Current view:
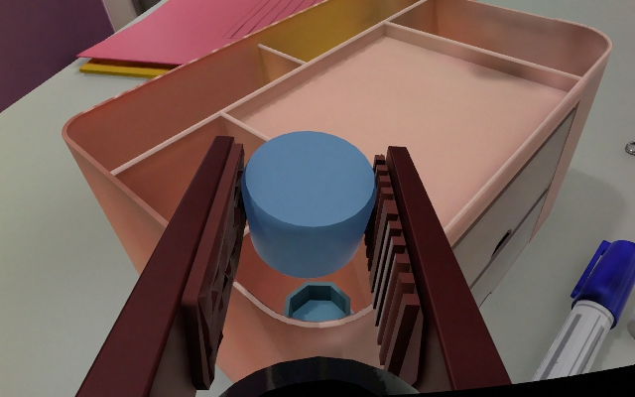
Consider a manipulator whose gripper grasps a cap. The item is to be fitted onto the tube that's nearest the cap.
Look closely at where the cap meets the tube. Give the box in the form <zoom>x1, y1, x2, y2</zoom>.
<zoom>180, 117, 460, 397</zoom>
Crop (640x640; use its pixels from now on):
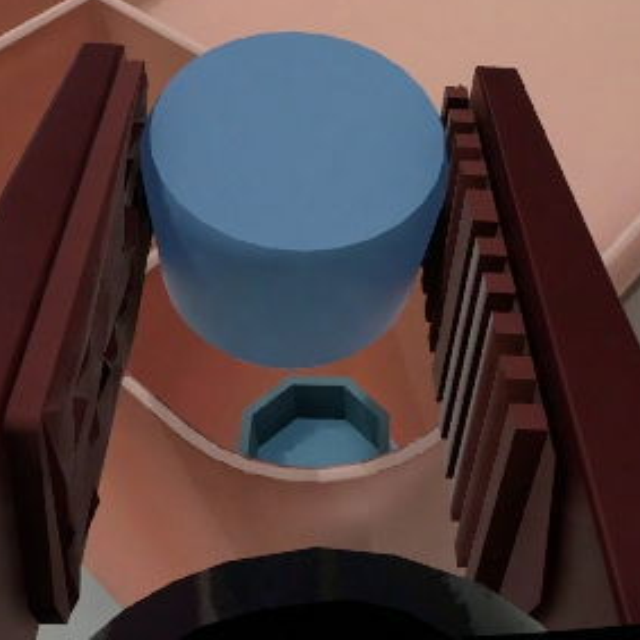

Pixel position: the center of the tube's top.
[313, 438]

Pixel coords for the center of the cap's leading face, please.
[287, 267]

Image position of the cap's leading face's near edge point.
[298, 376]

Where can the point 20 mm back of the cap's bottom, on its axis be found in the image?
[297, 138]

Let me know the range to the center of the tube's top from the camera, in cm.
13.2 cm

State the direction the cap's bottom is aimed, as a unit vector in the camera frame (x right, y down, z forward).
[-0.06, 0.64, 0.77]

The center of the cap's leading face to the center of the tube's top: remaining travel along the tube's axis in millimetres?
33.3 mm

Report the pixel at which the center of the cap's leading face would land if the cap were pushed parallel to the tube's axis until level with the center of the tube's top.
[309, 443]

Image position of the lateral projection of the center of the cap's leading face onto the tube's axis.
[293, 263]

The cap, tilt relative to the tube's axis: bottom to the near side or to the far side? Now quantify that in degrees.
far side, 8 degrees

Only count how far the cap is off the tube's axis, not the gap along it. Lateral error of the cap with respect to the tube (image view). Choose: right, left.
Left

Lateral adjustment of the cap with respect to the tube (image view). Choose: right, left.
Right

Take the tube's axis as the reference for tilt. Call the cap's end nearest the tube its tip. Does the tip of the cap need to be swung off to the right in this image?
Yes.

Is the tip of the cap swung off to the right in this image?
No.

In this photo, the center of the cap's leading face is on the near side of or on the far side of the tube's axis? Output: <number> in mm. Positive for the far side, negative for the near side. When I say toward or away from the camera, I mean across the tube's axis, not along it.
-0.5
